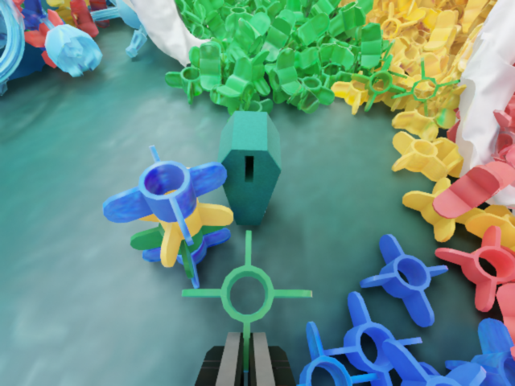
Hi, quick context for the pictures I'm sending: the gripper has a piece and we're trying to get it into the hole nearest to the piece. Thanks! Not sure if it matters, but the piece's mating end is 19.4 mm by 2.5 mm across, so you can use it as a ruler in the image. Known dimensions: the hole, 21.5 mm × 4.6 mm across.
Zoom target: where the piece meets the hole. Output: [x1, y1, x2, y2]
[90, 66, 410, 386]
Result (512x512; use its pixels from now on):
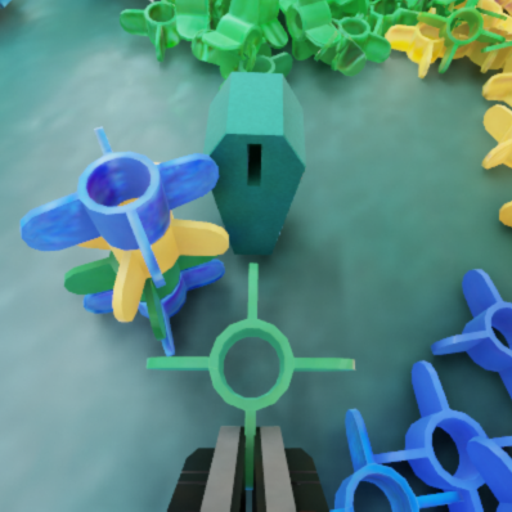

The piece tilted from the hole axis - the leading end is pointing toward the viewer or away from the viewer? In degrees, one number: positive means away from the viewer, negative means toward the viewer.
-10

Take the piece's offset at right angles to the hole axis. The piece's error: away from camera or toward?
Away from the camera.

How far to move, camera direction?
9 mm toward the camera.

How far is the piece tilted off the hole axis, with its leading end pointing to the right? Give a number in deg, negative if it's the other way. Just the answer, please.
-1

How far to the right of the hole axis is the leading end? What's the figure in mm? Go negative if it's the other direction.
1
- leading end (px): [253, 265]
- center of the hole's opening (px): [254, 166]
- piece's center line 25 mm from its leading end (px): [251, 352]
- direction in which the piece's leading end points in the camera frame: [0.00, -0.91, 0.42]
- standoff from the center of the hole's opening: 32 mm
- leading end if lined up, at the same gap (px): [251, 251]
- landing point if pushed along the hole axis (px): [256, 182]
